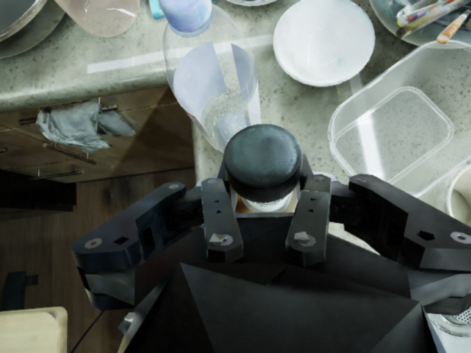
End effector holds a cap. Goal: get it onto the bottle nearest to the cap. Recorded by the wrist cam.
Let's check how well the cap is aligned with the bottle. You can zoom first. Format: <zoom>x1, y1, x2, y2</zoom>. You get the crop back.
<zoom>180, 100, 310, 230</zoom>
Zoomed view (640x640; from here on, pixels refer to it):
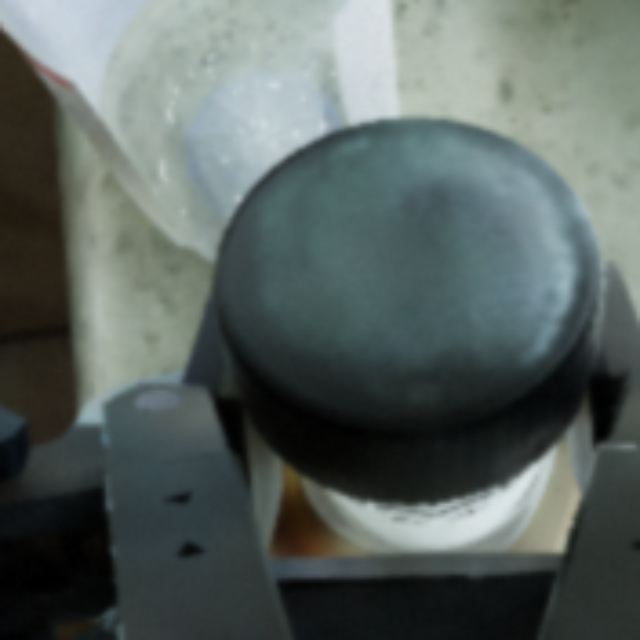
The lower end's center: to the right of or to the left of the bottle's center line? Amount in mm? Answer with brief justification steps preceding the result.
Lower end at (410,342), bottle at (420,383)
Gap along the axis ≈ 28.3 mm
Pushed straight on, it lands at (415,382)
Its miss has a component of 5.4 px to the left
Scale that way ≈ 7.6 px/mm
Offset = 5.4 / 7.6 = 0.7 mm
=> 0.7 mm left
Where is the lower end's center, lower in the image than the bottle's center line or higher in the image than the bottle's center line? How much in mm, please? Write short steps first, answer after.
Lower end at (410,342), bottle at (420,383)
Gap along the axis ≈ 28.3 mm
Pushed straight on, it lands at (415,382)
Its miss has a component of 1.4 px toward the top of the picture
Scale that way ≈ 7.42 px/mm
Offset = 1.4 / 7.42 = 0.2 mm
=> 0.2 mm higher
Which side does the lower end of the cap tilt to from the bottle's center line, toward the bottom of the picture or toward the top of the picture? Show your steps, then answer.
Lower end at (410,342)
10 mm back along its center line: (407,291)
If it were straight, that would be at (409,323)
The difference has a component of 33.9 px toward the top of the picture
At about 9.21 px/mm, that's 33.9 / 9.21 = 3.7 mm
Its back end leans asin(3.7 / 10) = 22° that way, so its lower end points toward the bottom of the picture
=> down
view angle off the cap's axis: 33 deg
